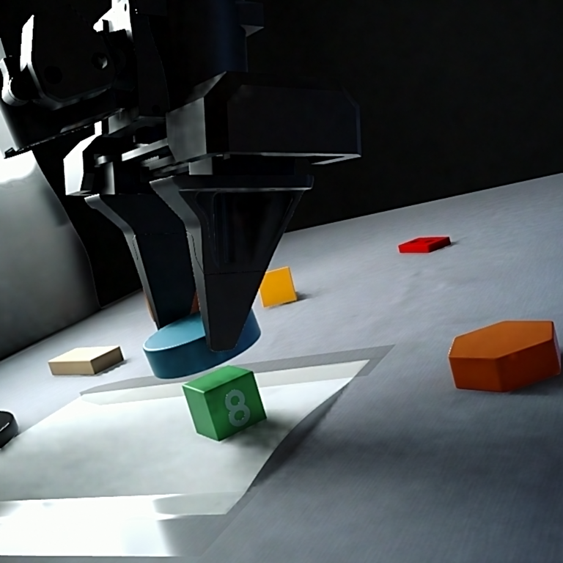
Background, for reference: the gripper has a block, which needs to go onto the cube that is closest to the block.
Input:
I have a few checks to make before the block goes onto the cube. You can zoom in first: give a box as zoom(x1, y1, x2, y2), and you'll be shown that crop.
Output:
zoom(130, 290, 300, 460)
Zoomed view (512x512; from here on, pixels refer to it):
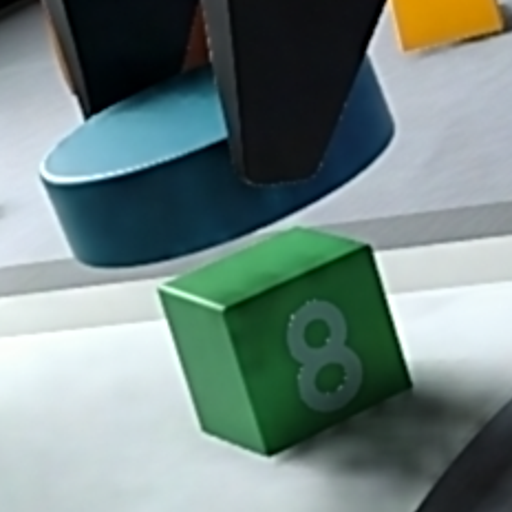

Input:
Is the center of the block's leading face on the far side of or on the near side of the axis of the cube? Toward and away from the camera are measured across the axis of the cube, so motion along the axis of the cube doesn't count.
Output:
Near side

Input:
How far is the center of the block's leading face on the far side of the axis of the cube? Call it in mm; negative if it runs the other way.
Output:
-17

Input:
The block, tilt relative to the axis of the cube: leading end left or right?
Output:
Right

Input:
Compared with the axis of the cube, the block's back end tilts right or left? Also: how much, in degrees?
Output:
4 deg left

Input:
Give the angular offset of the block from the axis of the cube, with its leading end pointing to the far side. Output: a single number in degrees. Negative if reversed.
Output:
2

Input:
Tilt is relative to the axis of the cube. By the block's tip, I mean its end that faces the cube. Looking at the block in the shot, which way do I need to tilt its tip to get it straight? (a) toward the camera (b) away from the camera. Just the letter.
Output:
a
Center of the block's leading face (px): [235, 190]
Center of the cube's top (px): [261, 264]
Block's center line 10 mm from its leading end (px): [211, 129]
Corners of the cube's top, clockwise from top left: [151, 286], [297, 222], [374, 241], [221, 310]
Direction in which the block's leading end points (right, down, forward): [0.34, 0.92, 0.21]
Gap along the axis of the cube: 17 mm
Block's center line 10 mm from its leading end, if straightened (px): [216, 127]
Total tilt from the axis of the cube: 5 deg
